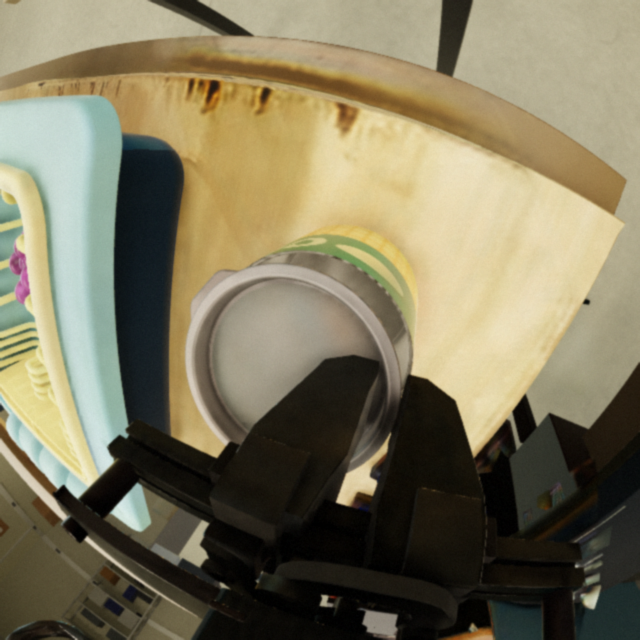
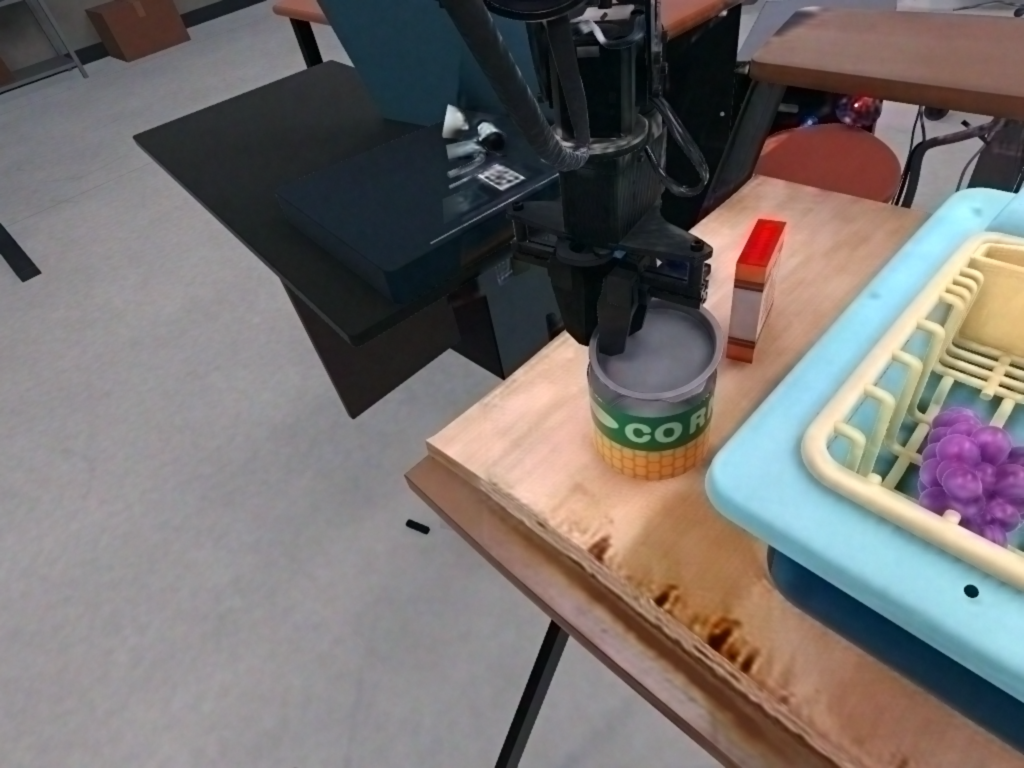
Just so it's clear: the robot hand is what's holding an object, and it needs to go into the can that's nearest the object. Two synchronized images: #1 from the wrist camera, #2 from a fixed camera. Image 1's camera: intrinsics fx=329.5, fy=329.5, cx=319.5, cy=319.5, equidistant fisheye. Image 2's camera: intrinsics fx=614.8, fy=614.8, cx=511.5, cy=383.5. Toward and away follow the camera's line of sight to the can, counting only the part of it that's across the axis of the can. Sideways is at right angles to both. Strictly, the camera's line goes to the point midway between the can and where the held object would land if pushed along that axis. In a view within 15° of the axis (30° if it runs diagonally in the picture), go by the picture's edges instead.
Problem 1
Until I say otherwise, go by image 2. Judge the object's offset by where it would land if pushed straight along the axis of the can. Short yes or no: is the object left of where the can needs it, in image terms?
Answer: No
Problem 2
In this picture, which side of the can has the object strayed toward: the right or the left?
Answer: It has strayed toward the right.
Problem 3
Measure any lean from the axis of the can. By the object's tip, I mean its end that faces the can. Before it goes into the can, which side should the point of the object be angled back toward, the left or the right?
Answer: It should be angled back toward the left.
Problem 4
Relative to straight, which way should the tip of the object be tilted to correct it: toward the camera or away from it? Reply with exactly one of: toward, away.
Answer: toward
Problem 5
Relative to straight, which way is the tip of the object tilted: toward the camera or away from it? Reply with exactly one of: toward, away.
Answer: away
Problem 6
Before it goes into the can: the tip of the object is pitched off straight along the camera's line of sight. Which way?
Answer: Away from the lens
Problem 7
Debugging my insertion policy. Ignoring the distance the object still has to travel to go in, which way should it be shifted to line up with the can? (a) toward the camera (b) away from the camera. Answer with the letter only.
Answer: a
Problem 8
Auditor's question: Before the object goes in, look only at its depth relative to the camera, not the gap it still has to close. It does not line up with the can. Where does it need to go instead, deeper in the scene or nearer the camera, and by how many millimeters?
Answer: Nearer the camera, 1.3 mm
